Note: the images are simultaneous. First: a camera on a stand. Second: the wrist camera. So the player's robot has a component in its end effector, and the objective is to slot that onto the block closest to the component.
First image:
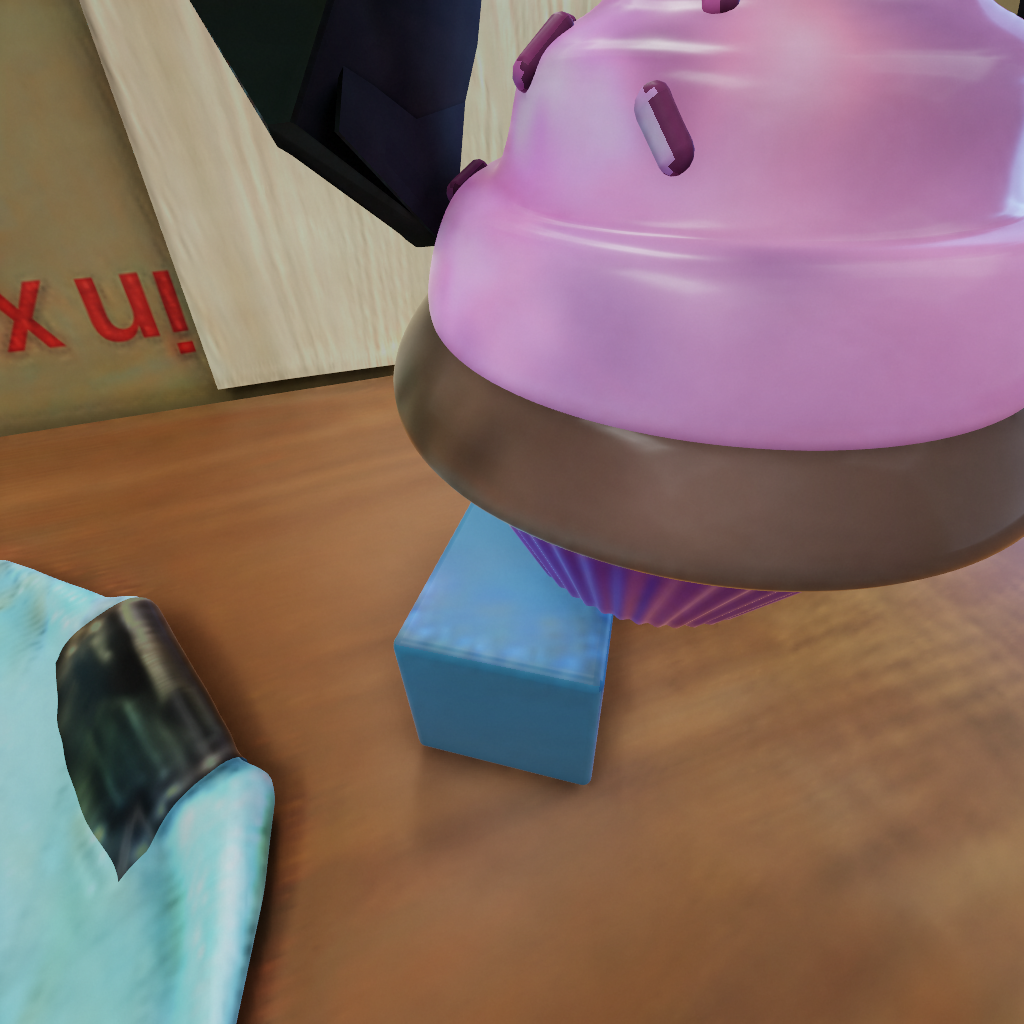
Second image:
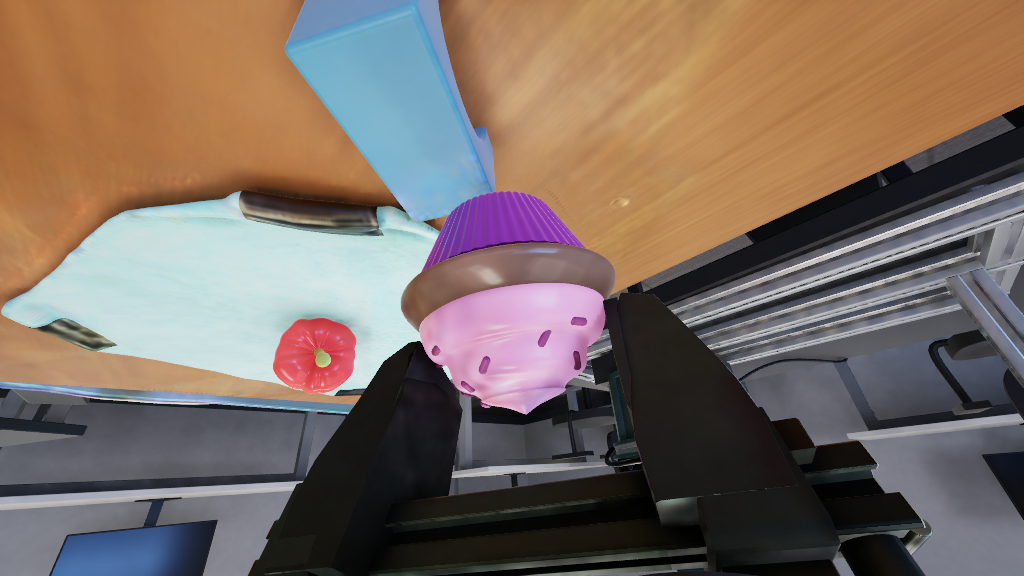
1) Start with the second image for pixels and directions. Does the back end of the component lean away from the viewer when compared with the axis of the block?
Yes

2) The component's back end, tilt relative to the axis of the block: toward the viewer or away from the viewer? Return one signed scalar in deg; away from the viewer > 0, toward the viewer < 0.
5.6

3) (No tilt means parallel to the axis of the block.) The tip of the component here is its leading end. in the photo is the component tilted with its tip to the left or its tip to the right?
left

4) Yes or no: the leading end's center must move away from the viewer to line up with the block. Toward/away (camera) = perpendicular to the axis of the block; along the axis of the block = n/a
No

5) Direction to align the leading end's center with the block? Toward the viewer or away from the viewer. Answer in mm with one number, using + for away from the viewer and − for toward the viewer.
-10.0

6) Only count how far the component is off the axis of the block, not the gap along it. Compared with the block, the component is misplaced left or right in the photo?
Right

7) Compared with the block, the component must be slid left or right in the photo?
Left
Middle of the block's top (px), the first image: x=537, y=529
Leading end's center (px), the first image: x=646, y=530
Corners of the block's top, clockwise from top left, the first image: x=500, y=442, x=634, y=455, x=604, y=688, x=387, y=644
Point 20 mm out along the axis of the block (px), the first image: x=537, y=430
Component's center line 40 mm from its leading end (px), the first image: x=741, y=134
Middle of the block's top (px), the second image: x=414, y=147
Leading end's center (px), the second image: x=498, y=222
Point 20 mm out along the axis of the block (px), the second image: x=409, y=202
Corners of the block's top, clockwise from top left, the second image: x=279, y=51, x=414, y=4, x=497, y=206, x=414, y=225
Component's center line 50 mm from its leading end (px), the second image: x=524, y=404
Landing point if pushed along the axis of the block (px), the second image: x=495, y=178
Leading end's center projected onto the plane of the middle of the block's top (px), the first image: x=631, y=620
